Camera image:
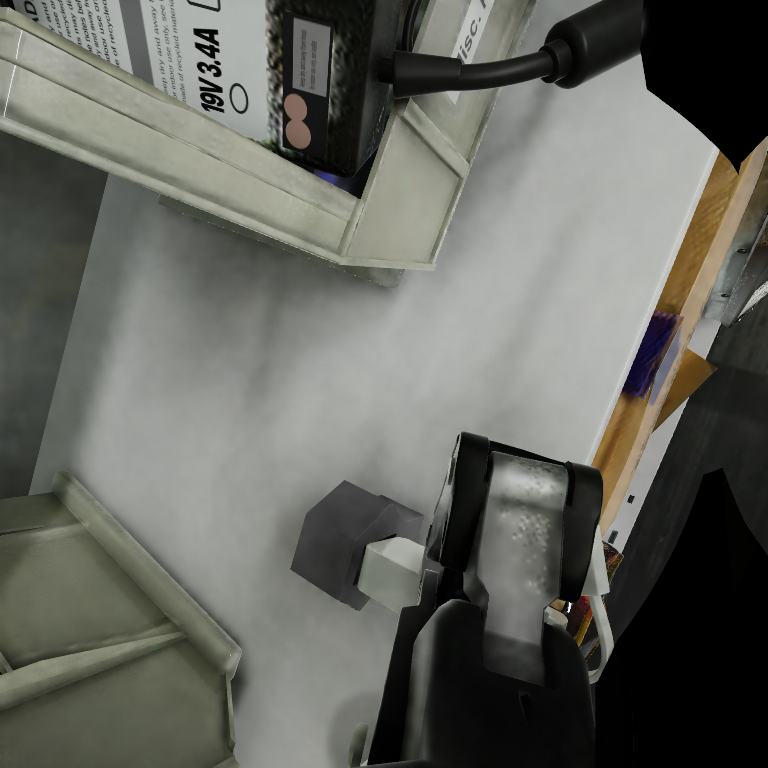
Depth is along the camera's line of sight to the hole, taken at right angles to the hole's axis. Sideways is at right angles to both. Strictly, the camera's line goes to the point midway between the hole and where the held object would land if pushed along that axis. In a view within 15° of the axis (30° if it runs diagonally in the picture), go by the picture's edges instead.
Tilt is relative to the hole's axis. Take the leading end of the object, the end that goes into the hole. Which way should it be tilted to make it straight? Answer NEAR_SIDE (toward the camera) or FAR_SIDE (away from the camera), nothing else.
NEAR_SIDE
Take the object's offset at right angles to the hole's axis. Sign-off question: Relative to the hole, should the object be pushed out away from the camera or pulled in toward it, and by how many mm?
Out away from the camera, 13 mm
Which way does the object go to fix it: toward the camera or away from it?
Away from the camera, 13 mm.
